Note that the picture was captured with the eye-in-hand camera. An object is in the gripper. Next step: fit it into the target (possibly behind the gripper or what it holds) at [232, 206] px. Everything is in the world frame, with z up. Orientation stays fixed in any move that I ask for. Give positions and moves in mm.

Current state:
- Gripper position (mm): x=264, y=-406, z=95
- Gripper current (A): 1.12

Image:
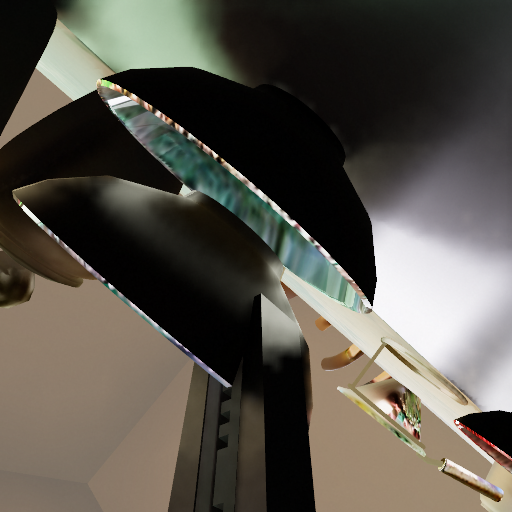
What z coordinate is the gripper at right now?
95 mm
